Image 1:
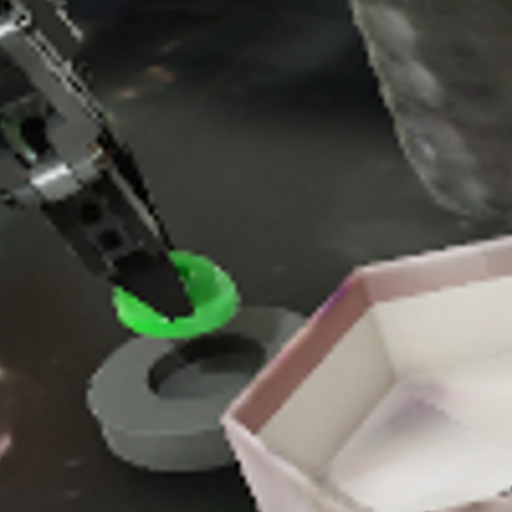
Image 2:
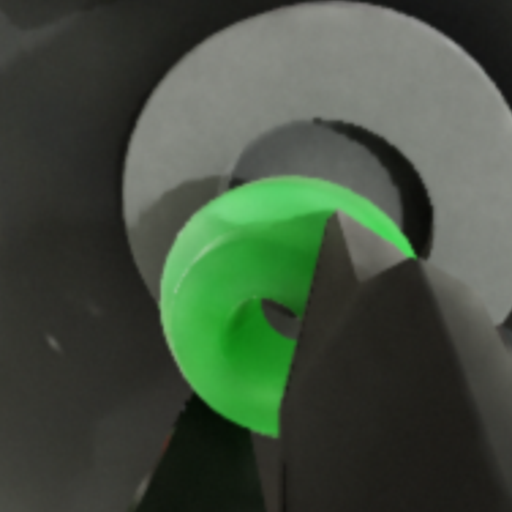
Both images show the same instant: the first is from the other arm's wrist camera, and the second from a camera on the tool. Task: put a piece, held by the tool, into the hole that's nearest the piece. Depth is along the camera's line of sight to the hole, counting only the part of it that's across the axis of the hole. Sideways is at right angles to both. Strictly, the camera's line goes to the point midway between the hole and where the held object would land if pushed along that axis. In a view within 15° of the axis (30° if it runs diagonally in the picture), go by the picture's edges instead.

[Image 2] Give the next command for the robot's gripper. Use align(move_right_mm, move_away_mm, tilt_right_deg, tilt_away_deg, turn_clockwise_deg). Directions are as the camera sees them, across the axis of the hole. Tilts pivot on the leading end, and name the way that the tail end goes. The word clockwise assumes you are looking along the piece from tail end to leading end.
align(-0.6, -0.6, 9, 7, 0)
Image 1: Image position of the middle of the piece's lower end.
(178, 307)
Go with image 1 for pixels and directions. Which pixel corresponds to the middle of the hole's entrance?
(206, 366)
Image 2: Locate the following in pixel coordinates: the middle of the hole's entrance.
(321, 228)
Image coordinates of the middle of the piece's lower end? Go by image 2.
(298, 304)
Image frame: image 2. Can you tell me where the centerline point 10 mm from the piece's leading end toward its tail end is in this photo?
(271, 334)
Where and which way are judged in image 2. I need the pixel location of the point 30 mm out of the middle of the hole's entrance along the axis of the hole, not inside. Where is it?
(283, 329)
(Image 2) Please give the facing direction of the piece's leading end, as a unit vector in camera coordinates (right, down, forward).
[0.30, -0.05, 0.95]
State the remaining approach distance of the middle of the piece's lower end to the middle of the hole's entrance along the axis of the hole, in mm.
23 mm
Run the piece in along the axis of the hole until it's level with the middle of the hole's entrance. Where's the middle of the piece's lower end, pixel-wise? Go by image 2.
(324, 232)
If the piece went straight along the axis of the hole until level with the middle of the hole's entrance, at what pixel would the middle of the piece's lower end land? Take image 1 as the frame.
(203, 366)
